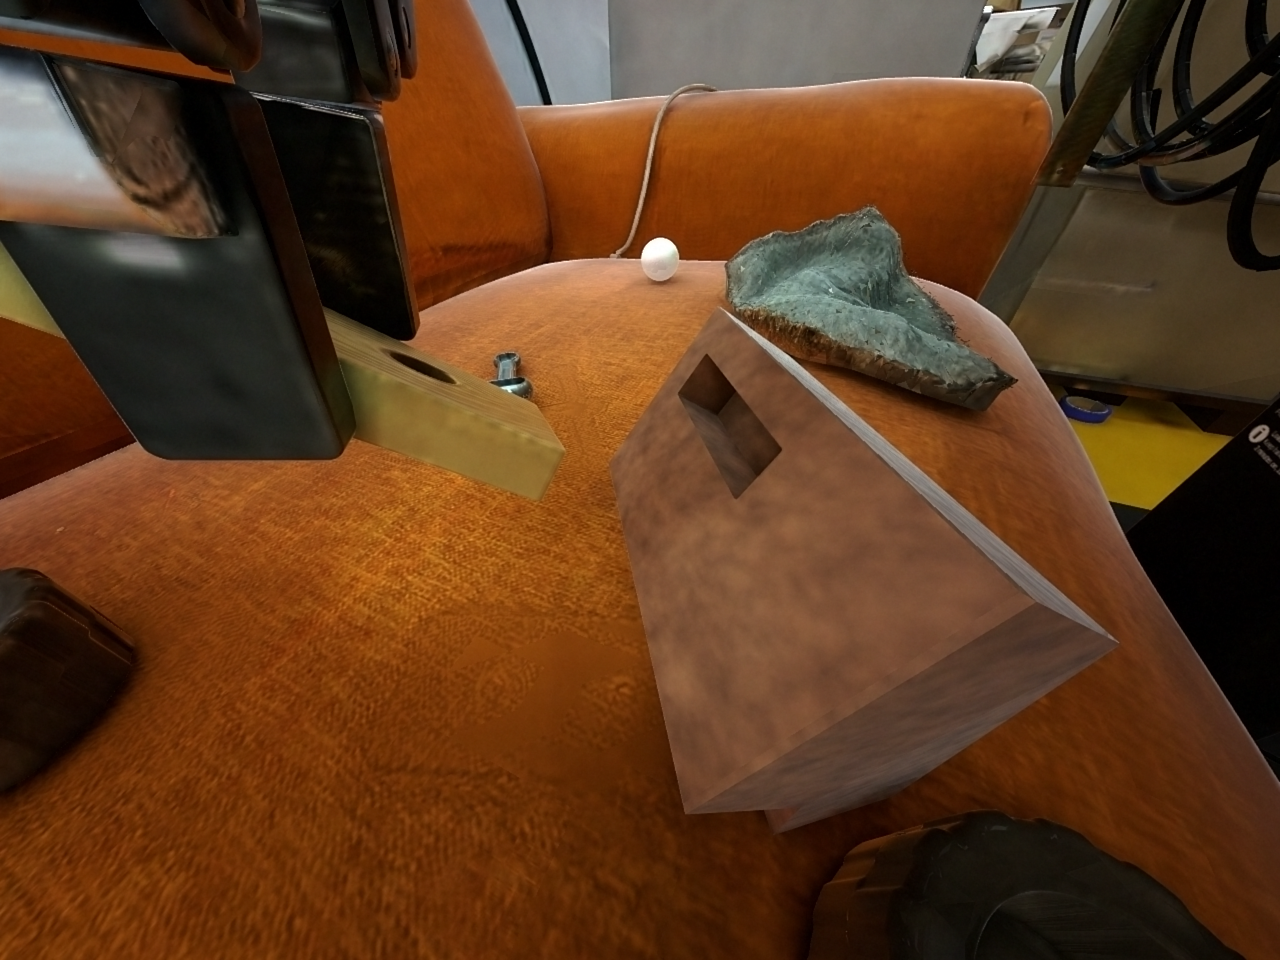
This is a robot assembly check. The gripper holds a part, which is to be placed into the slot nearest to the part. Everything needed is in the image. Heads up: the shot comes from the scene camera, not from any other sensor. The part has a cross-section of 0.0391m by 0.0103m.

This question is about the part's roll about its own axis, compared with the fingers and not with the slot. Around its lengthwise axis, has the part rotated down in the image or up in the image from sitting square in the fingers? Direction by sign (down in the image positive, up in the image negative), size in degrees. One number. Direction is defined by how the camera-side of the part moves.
-17.7
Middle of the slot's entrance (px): (718, 415)
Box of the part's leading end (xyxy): [519, 404, 568, 504]
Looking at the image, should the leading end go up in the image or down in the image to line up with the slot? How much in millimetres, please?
21.3 mm up
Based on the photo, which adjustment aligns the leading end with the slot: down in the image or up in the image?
Up
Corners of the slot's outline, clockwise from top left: (706, 352), (783, 449), (735, 500), (677, 393)
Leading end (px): (539, 445)
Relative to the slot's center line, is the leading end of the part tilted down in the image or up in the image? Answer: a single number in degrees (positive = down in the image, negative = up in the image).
1.2
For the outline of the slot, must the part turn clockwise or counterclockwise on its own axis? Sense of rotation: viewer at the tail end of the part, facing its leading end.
Clockwise
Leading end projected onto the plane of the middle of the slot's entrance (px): (646, 487)
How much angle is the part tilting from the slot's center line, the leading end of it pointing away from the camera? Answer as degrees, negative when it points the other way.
0.6
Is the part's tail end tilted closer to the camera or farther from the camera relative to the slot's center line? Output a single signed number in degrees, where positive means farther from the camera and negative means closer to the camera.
-0.6
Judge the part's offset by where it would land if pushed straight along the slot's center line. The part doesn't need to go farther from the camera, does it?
No, it doesn't.
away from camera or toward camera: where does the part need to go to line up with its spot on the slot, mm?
toward camera, 15.3 mm
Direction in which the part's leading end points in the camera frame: [0.81, 0.34, 0.48]
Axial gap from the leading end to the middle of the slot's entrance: 28.1 mm
